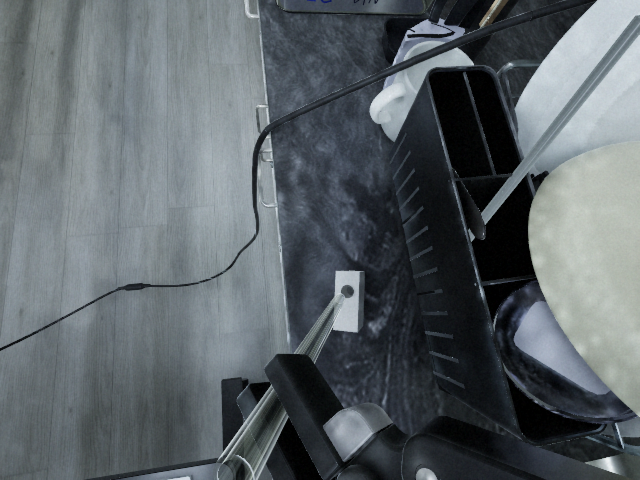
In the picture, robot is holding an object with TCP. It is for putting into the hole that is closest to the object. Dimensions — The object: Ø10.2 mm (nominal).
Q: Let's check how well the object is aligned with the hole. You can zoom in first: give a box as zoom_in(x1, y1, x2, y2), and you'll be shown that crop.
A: zoom_in(290, 250, 390, 350)
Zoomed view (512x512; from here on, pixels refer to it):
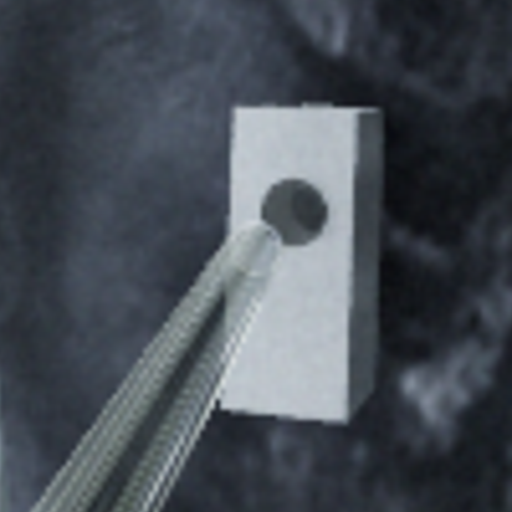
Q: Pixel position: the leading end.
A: (255, 248)
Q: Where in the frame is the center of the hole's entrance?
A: (293, 212)
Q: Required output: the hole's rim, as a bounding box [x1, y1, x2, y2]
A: [260, 178, 327, 247]
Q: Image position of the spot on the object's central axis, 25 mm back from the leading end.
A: (238, 277)
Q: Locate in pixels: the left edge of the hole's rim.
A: (260, 211)
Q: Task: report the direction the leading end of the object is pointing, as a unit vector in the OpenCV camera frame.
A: [0.18, 0.00, 0.98]
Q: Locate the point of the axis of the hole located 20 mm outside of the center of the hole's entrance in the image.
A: (270, 221)
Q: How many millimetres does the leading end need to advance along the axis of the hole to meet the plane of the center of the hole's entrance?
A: Hard to tell from nearly end-on: about 0 to 25 mm. A look from the side would settle it.
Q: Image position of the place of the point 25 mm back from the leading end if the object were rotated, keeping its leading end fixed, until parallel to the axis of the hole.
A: (221, 262)
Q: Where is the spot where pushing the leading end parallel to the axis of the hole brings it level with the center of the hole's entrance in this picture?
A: (268, 242)
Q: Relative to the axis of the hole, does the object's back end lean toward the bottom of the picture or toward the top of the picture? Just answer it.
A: Down
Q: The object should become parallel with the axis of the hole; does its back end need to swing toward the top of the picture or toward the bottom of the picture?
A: Up
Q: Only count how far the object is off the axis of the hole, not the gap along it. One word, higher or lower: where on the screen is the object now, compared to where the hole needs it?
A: lower
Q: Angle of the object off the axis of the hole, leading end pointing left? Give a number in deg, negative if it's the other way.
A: 6.3
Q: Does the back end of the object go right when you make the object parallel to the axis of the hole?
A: No
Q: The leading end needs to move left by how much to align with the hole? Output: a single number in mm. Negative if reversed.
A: -4.8
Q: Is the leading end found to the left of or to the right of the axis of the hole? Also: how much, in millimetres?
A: 4.8 mm left
